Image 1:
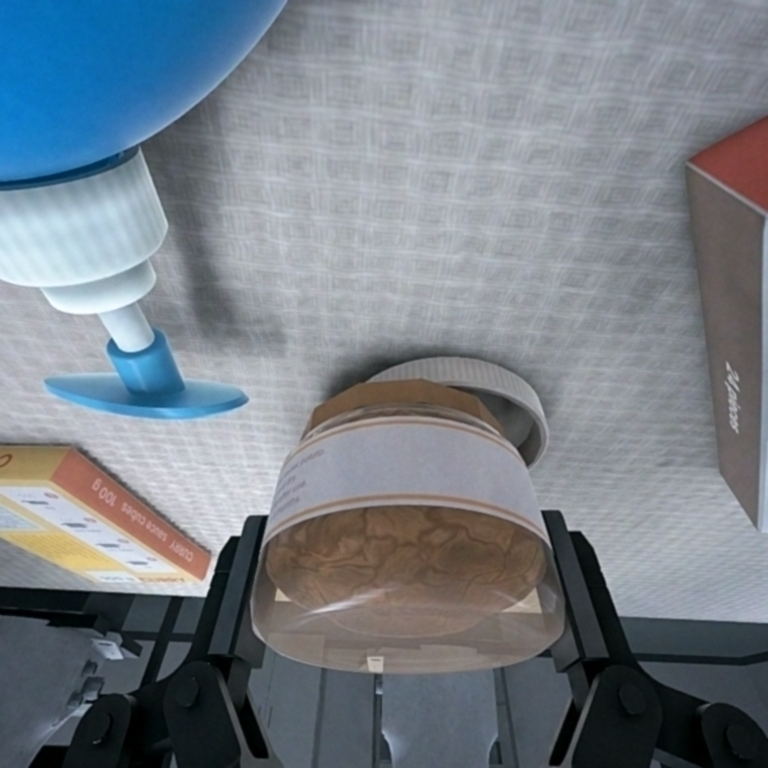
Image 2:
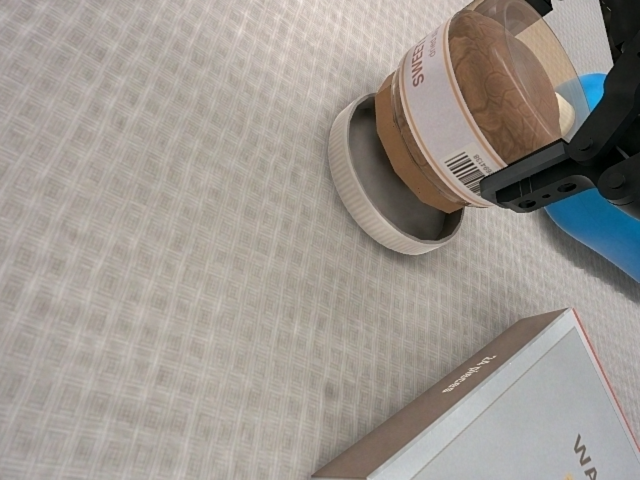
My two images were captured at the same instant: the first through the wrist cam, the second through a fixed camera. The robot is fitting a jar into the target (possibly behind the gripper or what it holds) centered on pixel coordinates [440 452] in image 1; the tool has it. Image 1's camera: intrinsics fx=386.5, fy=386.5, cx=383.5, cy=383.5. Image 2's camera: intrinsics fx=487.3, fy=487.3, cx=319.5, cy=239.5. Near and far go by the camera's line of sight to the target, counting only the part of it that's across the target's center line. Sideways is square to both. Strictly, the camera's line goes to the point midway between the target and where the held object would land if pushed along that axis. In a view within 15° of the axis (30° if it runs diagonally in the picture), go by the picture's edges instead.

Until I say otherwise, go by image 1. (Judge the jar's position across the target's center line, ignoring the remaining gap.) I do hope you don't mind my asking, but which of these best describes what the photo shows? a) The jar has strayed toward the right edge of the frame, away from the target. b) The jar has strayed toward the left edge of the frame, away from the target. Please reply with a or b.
b
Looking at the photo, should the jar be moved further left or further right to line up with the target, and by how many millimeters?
Further right, 15 mm
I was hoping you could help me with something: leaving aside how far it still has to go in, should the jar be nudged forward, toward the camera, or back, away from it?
back
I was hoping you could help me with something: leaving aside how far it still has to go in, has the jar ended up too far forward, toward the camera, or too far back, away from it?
forward
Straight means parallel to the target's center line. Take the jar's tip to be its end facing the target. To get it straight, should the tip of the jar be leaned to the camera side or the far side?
Lean it 2.6° to the camera side.
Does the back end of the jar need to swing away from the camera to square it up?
Yes
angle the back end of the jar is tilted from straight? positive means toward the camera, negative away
+2.6°
